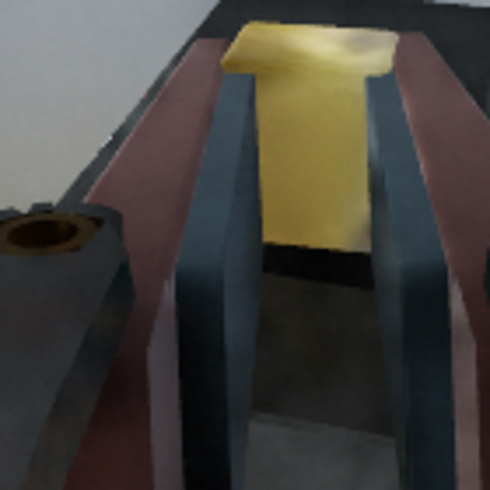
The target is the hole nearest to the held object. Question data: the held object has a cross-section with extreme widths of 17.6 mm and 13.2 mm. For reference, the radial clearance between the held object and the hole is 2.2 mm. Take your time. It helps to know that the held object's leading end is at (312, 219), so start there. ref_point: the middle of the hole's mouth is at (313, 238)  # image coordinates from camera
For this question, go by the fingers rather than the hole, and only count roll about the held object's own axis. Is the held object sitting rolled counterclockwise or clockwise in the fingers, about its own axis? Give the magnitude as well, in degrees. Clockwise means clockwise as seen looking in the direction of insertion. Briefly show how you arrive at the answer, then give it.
Across its leading end, its midline runs from (232, 211) to (395, 227)
Square in the fingers, that would run from (230, 217) to (395, 220)
So it's rolled about 10° clockwise
Answer: 10° clockwise

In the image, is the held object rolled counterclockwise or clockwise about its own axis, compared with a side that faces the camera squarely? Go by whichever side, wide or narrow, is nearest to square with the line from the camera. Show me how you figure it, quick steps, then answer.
Across its leading end, its midline runs from (232, 211) to (395, 227)
Square to the camera, that would run from (230, 217) to (395, 220)
So it's rolled about 9° clockwise
Answer: Clockwise

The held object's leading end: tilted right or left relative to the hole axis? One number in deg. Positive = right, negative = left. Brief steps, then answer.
Leading end at (312, 219)
10 mm back along its center line: (312, 130)
If it were straight, that would be at (315, 131)
The difference has a component of 3.1 px left
At about 9.48 px/mm, that's 3.1 / 9.48 = 0.3 mm
Its tail end leans asin(0.3 / 10) = 2° that way, so its leading end points right
Answer: 2

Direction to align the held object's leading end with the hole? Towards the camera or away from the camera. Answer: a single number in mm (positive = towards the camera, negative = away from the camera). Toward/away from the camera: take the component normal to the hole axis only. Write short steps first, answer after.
Leading end at (312, 219), hole at (313, 238)
Gap along the axis ≈ 8.5 mm
Pushed straight in, it lands at (310, 291)
Its miss has a component of 53.4 px towards the camera
Scale that way ≈ 4.89 px/mm
Offset = 53.4 / 4.89 = 10.9 mm
Answer: -10.9

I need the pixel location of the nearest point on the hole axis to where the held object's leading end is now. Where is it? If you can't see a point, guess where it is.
(315, 170)
